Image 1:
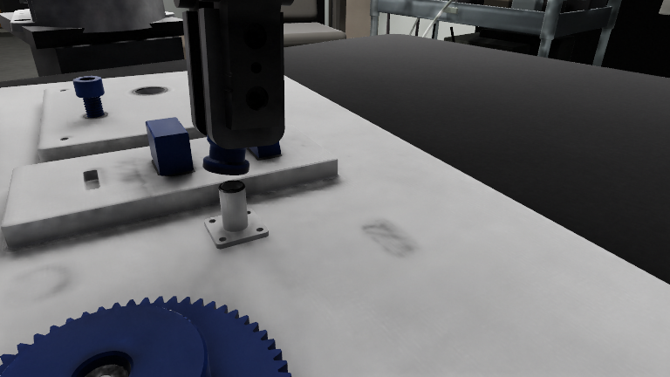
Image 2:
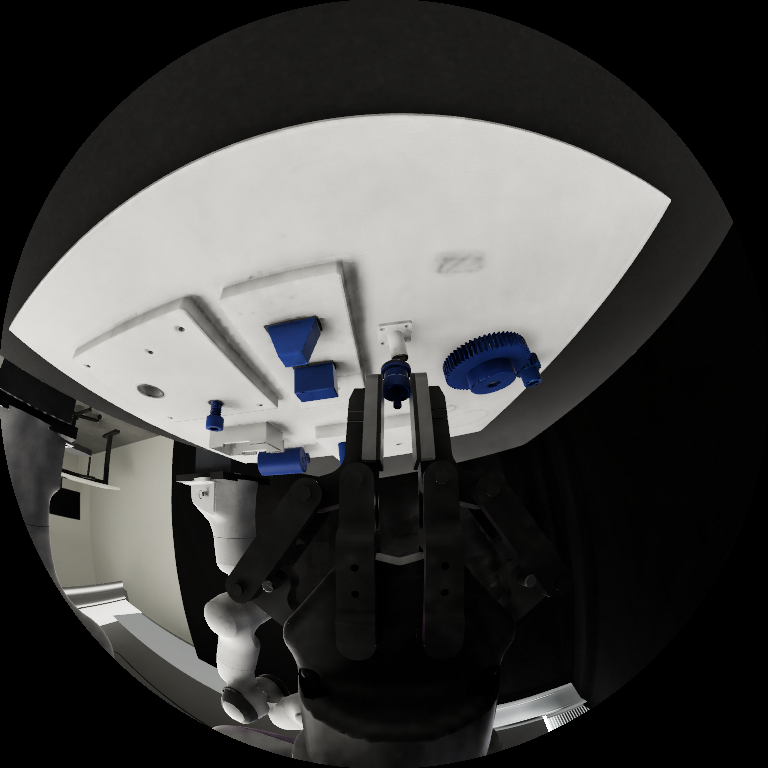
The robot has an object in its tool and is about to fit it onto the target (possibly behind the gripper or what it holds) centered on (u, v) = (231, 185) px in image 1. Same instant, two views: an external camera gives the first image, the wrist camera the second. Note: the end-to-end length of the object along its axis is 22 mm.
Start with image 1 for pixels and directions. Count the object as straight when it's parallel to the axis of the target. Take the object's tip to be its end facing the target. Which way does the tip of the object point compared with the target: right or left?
Left

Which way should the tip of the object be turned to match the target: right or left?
Right

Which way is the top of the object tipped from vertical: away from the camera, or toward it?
away

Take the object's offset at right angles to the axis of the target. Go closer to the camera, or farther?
Closer.

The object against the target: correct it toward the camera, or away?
toward the camera

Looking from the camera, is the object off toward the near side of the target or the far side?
Far side

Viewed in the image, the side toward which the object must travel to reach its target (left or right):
Right

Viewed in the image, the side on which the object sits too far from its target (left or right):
Left

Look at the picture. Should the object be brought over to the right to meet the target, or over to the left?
right
